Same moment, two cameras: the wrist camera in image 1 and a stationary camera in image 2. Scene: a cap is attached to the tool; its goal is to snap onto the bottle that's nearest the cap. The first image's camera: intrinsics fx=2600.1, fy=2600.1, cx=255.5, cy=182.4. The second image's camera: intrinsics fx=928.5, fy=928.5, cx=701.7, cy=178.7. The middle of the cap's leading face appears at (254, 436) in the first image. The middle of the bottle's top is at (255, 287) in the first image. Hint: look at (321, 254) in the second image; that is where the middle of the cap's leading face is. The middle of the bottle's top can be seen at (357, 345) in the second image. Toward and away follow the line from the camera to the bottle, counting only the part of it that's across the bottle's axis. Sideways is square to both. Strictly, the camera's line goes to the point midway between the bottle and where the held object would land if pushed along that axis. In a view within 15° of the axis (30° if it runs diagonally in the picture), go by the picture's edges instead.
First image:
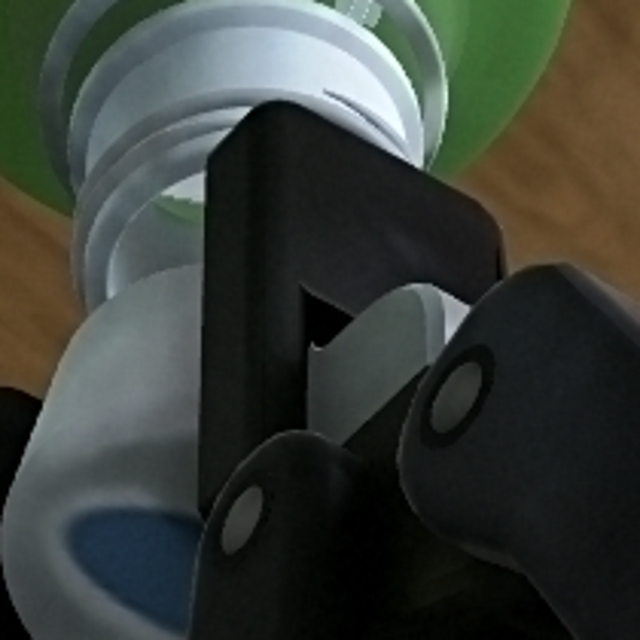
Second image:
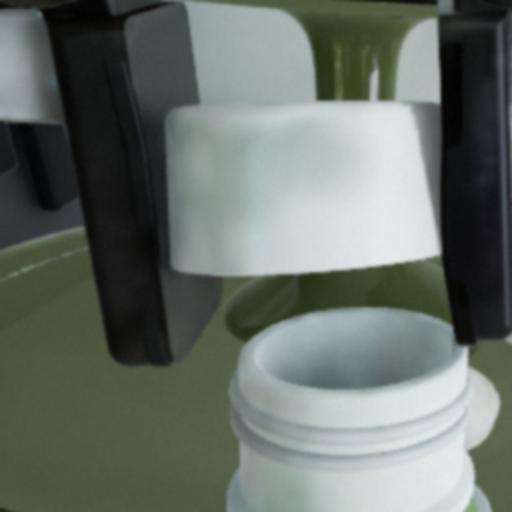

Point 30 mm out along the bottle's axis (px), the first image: (271, 561)
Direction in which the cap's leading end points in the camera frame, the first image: [0.17, -0.50, 0.85]
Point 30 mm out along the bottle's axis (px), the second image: (358, 99)
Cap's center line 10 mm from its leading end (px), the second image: (317, 167)
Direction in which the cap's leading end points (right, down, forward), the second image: [0.03, 1.00, 0.06]
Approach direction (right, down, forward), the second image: [-0.09, 0.97, 0.24]
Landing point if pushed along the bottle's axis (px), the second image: (322, 353)
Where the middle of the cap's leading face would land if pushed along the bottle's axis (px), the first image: (248, 332)
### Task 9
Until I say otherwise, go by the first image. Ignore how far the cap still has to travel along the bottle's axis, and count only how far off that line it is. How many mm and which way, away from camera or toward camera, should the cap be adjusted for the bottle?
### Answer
4.2 mm toward the camera.
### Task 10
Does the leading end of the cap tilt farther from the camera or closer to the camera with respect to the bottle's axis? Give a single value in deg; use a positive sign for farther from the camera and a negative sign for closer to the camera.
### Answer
+4
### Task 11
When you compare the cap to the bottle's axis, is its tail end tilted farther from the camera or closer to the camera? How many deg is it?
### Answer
4° closer
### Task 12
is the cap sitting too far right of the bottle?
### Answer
no
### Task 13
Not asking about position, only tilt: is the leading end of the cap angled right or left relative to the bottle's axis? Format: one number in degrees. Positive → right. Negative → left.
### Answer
+12
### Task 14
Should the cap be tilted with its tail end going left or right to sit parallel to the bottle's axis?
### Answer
Right
